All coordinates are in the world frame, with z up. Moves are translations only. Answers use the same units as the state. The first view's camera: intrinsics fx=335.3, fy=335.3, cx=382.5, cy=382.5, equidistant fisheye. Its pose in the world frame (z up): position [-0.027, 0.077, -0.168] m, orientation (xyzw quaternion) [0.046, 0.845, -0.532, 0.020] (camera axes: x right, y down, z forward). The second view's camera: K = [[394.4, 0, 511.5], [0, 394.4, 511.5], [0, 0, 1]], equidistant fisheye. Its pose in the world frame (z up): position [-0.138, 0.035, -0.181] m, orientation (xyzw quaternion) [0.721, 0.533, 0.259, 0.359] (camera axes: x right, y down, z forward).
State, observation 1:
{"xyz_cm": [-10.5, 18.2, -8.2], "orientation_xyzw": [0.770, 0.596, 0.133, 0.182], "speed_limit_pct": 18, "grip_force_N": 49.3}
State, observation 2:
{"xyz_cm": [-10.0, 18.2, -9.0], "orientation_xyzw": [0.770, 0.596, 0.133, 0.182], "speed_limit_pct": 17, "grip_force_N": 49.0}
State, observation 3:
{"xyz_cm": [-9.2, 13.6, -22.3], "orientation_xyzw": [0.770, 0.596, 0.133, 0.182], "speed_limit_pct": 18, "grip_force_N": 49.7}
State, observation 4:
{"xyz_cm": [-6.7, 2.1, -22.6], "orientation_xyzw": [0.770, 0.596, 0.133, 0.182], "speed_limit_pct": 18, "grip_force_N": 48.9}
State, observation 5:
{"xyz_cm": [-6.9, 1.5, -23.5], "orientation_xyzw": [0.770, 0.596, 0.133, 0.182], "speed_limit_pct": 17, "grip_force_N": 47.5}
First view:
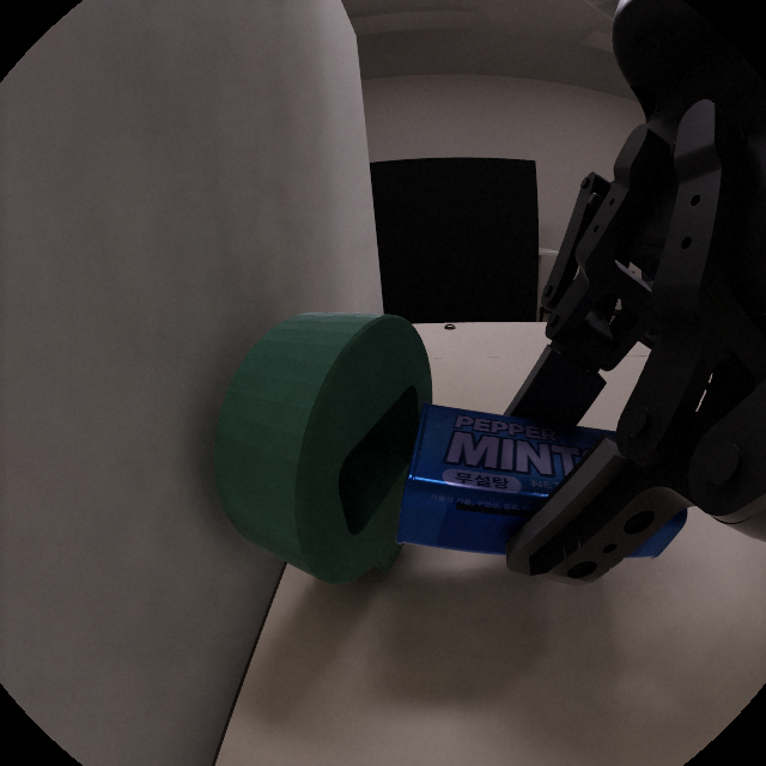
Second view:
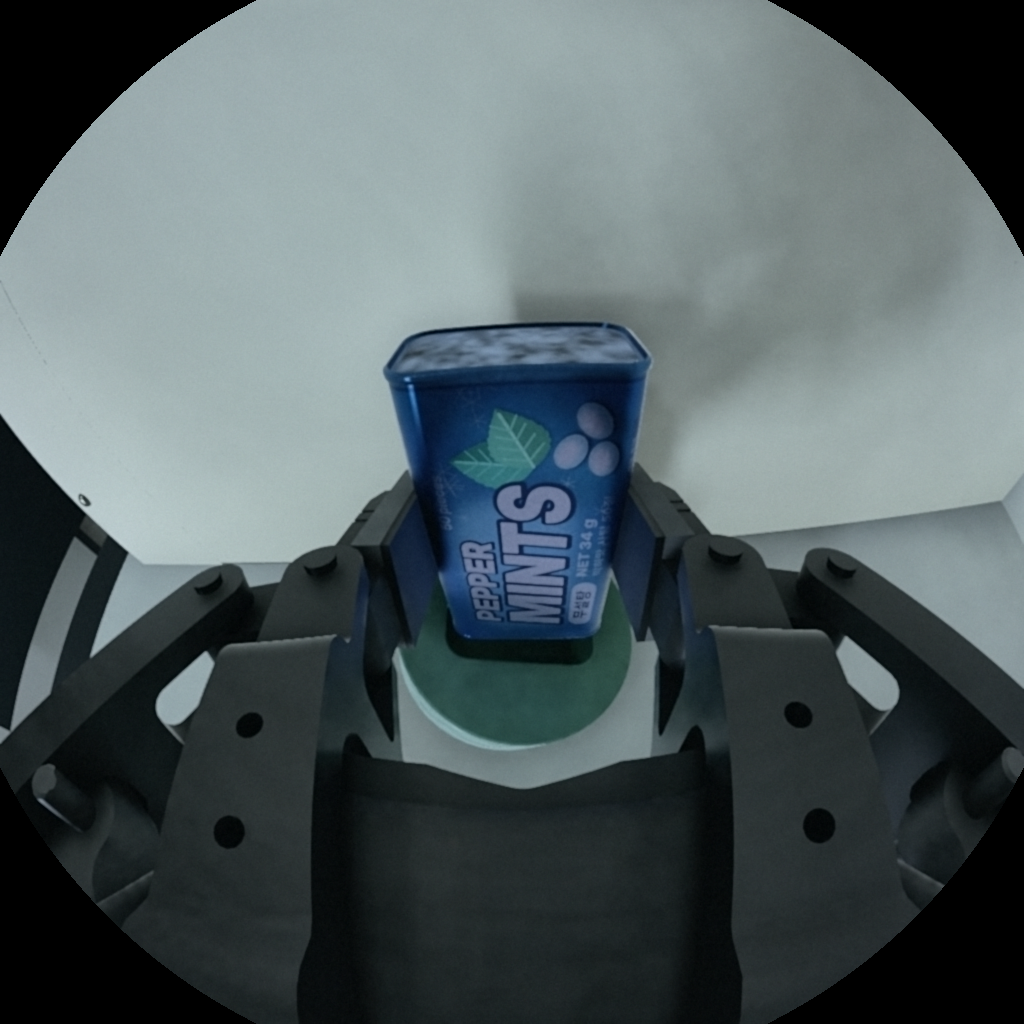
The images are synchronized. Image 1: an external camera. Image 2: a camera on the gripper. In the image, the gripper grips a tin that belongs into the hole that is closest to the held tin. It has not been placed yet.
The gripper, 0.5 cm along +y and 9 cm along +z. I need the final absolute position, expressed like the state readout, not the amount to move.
[-6.9, 2.0, -14.5]
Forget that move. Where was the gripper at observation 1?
[-10.5, 18.2, -8.2]
